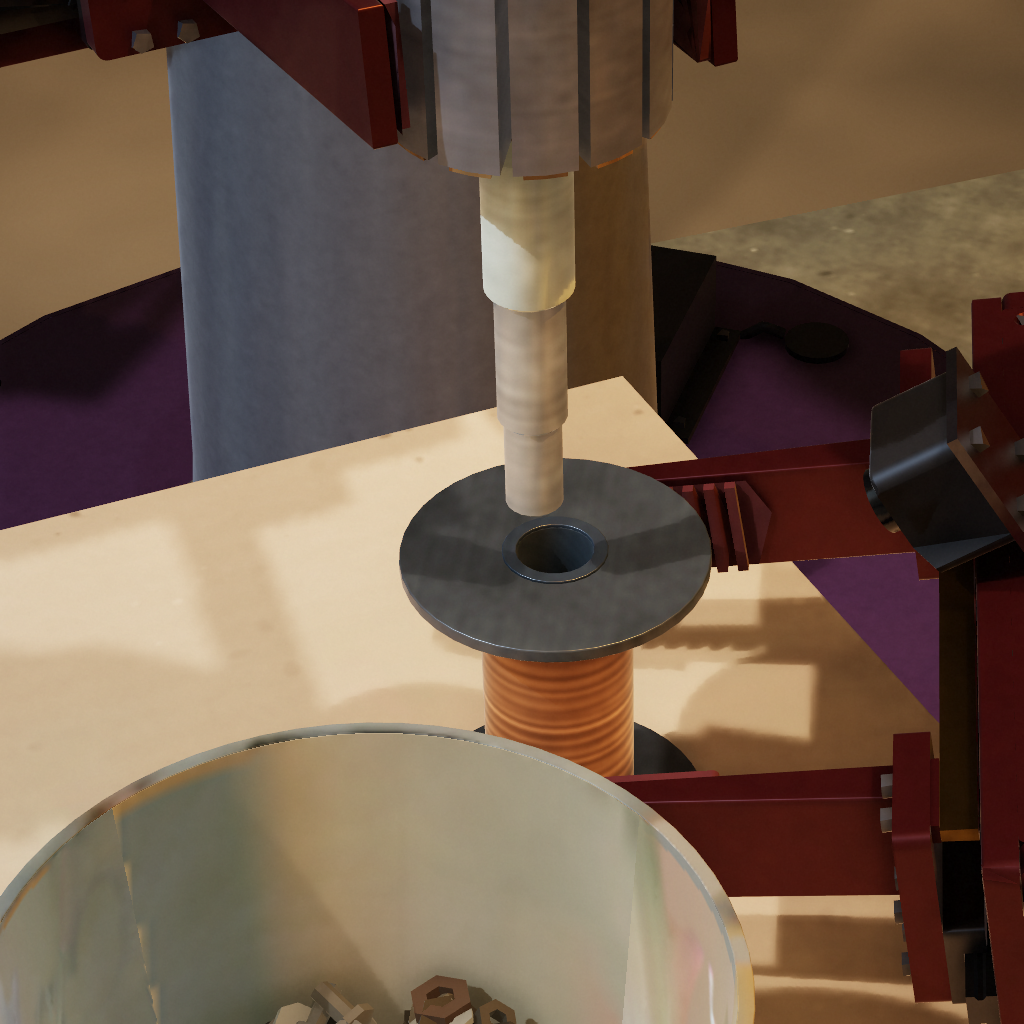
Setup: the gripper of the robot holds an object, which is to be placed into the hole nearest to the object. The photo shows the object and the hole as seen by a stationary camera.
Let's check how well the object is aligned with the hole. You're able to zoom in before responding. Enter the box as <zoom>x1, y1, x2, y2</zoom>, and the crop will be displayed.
<zoom>320, 310, 720, 710</zoom>
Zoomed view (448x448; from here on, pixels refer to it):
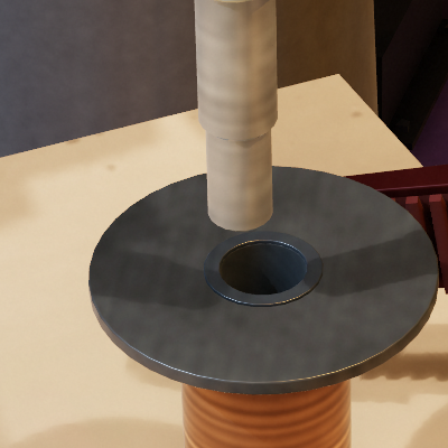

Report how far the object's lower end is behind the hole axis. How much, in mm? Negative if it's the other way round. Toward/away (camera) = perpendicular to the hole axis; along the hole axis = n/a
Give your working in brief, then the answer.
Lower end at (240, 215), hole at (263, 267)
Gap along the axis ≈ 16.1 mm
Pushed straight in, it lands at (242, 297)
Its miss has a component of 30.1 px toward the viewer
Scale that way ≈ 3.97 px/mm
Offset = 30.1 / 3.97 = 7.6 mm
So: -7.6

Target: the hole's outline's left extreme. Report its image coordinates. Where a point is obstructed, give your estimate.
(219, 268)

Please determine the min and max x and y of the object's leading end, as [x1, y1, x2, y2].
[208, 196, 272, 236]

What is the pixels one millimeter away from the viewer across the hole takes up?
3.9

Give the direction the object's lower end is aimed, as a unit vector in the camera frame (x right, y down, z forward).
[0.02, 0.78, 0.62]

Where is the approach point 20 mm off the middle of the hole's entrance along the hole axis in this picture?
(261, 165)
